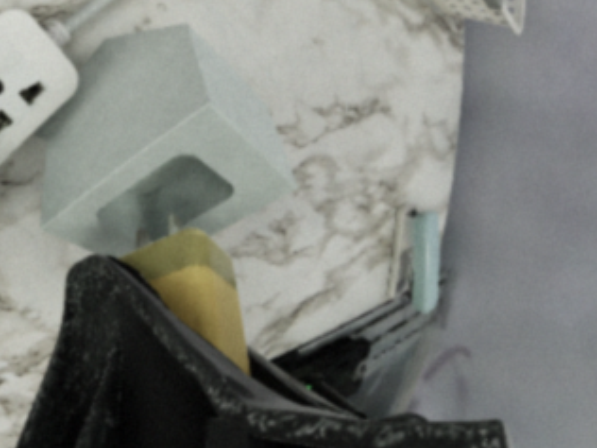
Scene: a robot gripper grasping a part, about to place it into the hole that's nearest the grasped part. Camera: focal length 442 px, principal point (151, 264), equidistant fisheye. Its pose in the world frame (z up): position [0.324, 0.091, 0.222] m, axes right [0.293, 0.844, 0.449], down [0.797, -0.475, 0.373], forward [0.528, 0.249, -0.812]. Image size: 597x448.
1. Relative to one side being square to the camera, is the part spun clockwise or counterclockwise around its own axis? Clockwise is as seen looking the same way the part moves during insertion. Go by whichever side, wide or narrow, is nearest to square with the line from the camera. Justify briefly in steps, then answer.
Across its leading end, its midline runs from (140, 230) to (175, 214)
Square to the camera, that would run from (136, 224) to (178, 221)
So it's rolled about 32° counterclockwise
Final answer: counterclockwise
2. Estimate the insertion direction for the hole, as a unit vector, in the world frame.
[-0.44, 0.47, -0.77]
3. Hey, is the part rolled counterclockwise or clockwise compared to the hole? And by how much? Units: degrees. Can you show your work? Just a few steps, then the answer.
Across its leading end, its midline runs from (140, 230) to (175, 214)
Matched to the hole, that would run from (142, 231) to (173, 213)
So it's rolled about 8° clockwise
Final answer: clockwise, 8°
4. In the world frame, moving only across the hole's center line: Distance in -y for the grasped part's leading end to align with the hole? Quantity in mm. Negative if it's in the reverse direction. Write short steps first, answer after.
Move right ≈ 2.9 mm, along [0.18, 0.88, 0.43]
Move away from the camera ≈ 0.7 mm, along [0.88, 0.05, -0.47]
y: 2.9 × 0.88 + 0.7 × 0.05 = 2.6 mm
Final answer: -2.6
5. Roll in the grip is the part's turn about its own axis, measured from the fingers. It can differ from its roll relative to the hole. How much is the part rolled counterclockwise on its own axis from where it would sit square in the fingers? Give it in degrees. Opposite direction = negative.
-8
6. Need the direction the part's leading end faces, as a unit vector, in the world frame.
[-0.42, 0.49, -0.76]
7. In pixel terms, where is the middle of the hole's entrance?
(164, 203)
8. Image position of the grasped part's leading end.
(157, 222)
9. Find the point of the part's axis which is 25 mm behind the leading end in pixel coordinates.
(162, 287)
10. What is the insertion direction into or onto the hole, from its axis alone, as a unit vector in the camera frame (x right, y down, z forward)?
[-0.08, -0.86, 0.51]
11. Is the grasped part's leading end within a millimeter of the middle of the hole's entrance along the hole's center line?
no
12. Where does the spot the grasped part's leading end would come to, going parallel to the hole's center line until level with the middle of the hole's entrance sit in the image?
(155, 203)
